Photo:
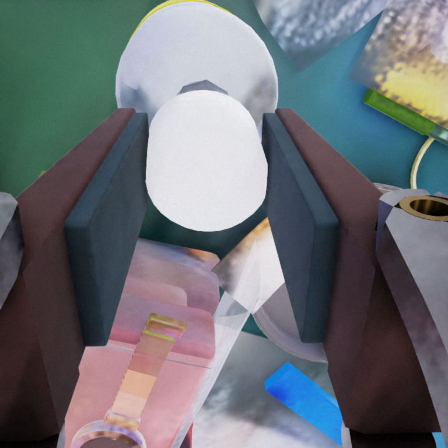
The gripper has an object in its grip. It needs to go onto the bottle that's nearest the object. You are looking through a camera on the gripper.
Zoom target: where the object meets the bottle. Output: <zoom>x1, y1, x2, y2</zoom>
<zoom>100, 30, 300, 230</zoom>
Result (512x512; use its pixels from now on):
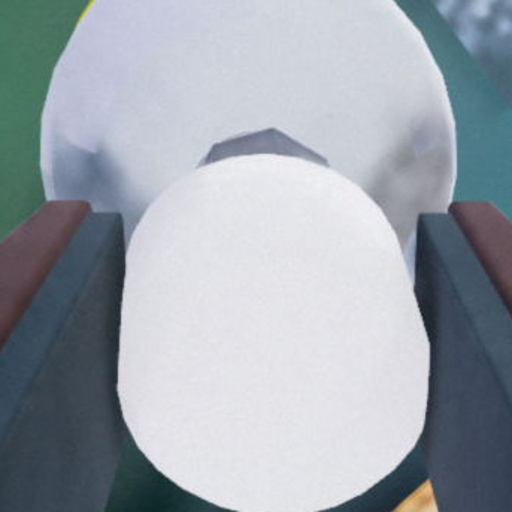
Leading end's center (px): (265, 291)
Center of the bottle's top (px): (263, 230)
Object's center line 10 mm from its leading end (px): (266, 342)
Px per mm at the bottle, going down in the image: 7.3
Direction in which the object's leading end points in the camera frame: [-0.04, -0.62, 0.79]
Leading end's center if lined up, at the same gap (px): (268, 327)
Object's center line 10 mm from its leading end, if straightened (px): (267, 319)
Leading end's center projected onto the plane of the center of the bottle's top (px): (262, 203)
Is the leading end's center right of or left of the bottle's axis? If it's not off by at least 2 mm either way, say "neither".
neither
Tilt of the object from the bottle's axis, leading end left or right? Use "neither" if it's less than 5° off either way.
neither
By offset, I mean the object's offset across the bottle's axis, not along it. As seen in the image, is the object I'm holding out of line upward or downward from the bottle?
upward
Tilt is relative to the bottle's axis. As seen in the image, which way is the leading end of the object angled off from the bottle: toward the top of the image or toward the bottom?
top
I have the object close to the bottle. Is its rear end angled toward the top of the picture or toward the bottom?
Bottom
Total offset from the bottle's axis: 3.7 mm
